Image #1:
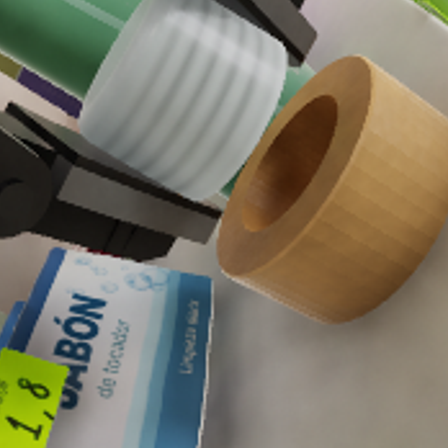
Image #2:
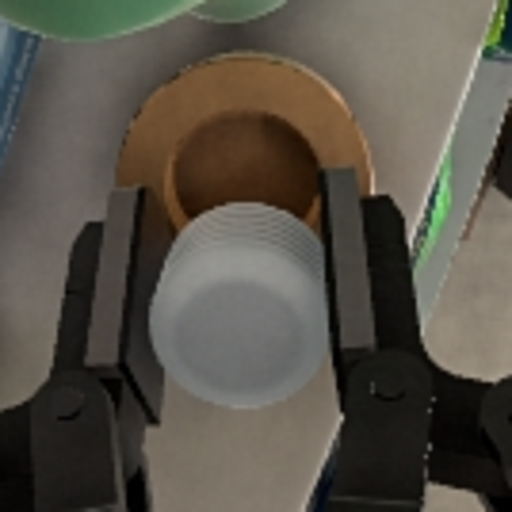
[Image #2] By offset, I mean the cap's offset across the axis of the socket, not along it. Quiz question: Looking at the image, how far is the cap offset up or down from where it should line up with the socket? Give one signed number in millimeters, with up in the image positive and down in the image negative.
-13.7 mm
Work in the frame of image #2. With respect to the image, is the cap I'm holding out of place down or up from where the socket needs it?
down
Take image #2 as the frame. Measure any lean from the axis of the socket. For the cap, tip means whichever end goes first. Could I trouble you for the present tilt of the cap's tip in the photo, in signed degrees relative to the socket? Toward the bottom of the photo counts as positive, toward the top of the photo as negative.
-6°
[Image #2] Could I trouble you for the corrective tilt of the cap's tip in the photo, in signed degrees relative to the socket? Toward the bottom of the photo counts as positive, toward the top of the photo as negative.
+6°
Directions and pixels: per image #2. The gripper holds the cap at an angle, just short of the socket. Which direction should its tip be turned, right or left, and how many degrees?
Left, 3 degrees
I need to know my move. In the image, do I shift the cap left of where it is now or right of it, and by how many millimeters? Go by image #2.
Left of it, 1.5 mm
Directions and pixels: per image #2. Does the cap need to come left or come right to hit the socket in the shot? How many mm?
Left, 1.5 mm
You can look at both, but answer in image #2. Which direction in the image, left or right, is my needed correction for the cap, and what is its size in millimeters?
Left, 1.5 mm
